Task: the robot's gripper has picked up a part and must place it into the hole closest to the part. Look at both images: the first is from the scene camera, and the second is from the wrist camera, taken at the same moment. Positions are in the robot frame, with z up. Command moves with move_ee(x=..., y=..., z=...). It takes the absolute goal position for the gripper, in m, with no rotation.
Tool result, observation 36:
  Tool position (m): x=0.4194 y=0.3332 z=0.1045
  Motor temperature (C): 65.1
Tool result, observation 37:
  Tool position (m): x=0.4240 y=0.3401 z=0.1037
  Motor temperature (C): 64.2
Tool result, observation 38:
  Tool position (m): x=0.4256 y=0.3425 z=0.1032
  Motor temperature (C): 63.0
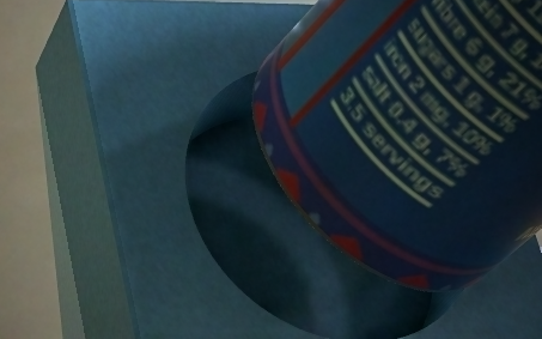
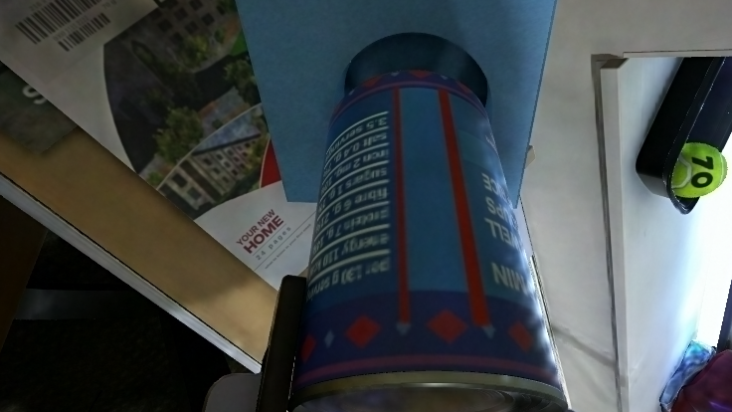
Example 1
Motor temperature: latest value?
63.0 C
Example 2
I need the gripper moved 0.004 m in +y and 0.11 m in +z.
move_ee(x=0.4256, y=0.3465, z=0.2132)
